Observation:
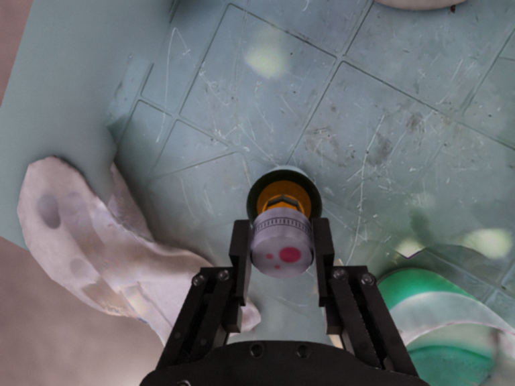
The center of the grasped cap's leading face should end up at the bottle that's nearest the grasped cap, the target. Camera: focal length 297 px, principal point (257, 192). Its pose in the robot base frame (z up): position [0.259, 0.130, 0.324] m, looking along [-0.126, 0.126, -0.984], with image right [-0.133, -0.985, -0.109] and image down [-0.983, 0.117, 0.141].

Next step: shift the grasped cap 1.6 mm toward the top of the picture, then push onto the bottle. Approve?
No. Swing the grasped cap's tail end 26 deg toward the top of the picture, pivoting on its leading end. Then make that move, and slide it straight on.
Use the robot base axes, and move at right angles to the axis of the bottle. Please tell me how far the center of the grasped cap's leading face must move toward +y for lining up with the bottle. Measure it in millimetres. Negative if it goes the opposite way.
-0.1
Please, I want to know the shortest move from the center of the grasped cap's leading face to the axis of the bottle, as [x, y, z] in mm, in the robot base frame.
[1.6, -0.1, 0.0]
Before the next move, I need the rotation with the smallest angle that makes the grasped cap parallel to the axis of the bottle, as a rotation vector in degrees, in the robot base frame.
[2, 26, 0]
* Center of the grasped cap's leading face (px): (281, 230)
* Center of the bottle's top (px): (282, 220)
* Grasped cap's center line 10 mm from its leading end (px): (281, 245)
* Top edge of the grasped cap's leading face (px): (282, 207)
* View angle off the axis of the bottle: 14 deg
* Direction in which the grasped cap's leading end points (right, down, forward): [0.07, -0.55, 0.83]
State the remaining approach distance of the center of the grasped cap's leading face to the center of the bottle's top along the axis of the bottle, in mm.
Unclear from nearly end-on: about 5 to 22 mm. A look from the side would help.
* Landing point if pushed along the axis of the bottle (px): (282, 223)
